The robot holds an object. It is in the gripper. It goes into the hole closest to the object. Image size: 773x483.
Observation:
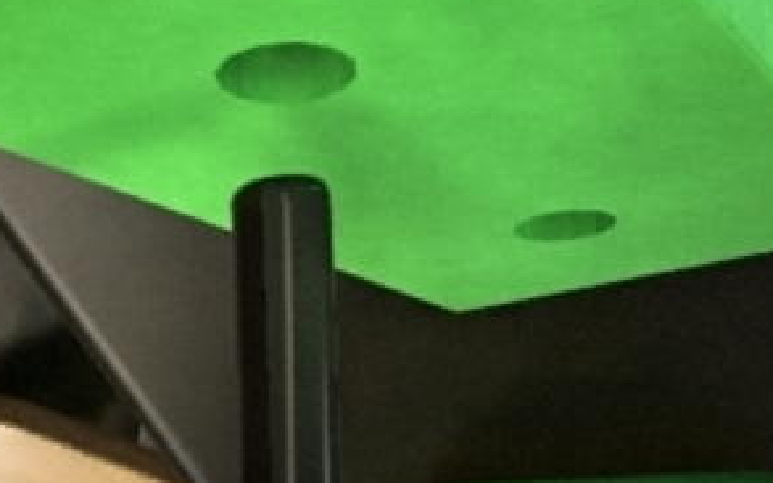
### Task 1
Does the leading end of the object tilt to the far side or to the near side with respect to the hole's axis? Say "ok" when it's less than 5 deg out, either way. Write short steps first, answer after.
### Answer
If it were straight, the object would be seen about 70° from end-on
It's seen about 79° from end-on
Its rear end leans 79 - 70 = 9° to the far side, so its leading end points to the near side
=> near side
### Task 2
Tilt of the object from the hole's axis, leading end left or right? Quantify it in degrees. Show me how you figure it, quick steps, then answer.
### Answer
Leading end at (281, 179)
20 mm back along its center line: (289, 387)
If it were straight, that would be at (288, 384)
The difference has a component of 0.3 px right
At about 10.59 px/mm, that's 0.3 / 10.59 = 0.0 mm
Its rear end leans asin(0.0 / 20) = 0° that way
=> 0 deg
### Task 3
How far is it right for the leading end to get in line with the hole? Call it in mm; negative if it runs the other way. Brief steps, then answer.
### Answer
Leading end at (281, 179), hole at (286, 74)
Gap along the axis ≈ 9.2 mm
Pushed straight in, it lands at (278, 88)
Its miss has a component of 8.4 px left
Scale that way ≈ 10.47 px/mm
Offset = 8.4 / 10.47 = 0.8 mm
=> 0.8
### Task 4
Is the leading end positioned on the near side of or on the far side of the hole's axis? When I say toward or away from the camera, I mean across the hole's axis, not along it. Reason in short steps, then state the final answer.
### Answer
Leading end at (281, 179), hole at (286, 74)
Gap along the axis ≈ 9.2 mm
Pushed straight in, it lands at (278, 88)
Its miss has a component of 13.1 px to the far side
Scale that way ≈ 4.46 px/mm
Offset = 13.1 / 4.46 = 2.9 mm
=> far side
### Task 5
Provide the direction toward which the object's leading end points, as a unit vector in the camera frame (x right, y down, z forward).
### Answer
[-0.04, -1.00, -0.01]
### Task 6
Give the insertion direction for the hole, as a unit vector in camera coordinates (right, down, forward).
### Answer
[-0.03, -0.99, 0.15]
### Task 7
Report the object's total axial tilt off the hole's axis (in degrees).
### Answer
9
